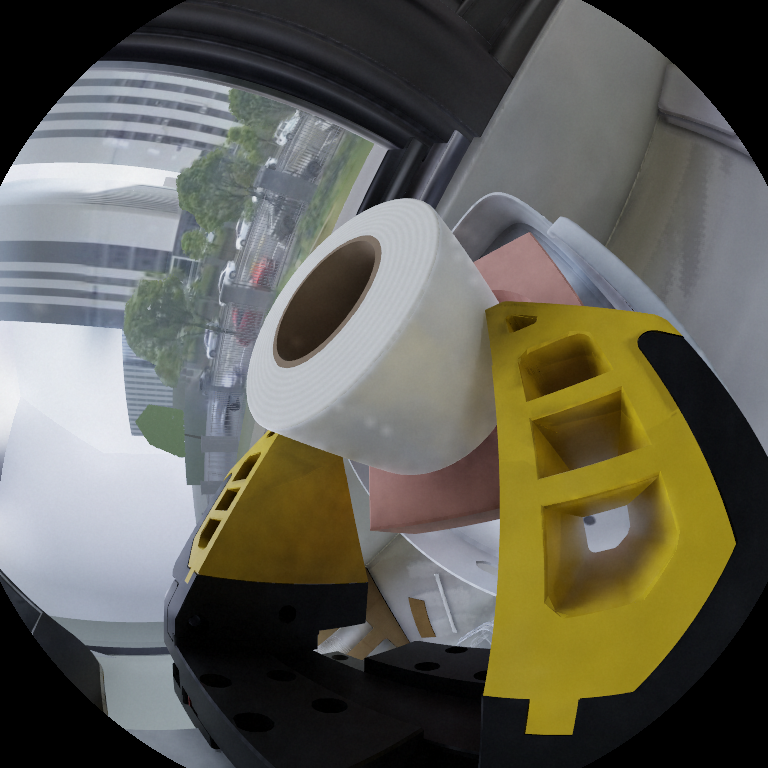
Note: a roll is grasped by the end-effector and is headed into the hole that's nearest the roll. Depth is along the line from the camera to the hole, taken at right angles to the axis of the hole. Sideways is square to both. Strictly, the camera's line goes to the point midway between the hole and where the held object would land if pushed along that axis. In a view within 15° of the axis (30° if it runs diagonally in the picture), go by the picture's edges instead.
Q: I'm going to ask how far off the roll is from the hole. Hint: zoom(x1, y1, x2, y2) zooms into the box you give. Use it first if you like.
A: zoom(300, 160, 690, 550)
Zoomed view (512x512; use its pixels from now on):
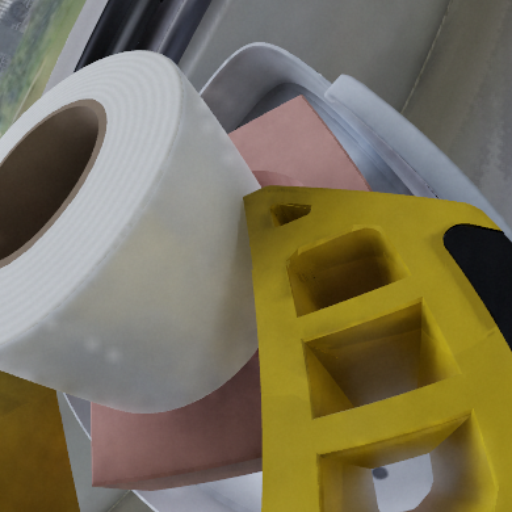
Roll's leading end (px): [159, 280]
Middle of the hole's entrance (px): [224, 257]
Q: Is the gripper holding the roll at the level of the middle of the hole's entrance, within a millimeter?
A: No
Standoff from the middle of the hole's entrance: 20.8 mm
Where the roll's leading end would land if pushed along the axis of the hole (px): [199, 313]
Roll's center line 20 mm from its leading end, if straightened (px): [105, 238]
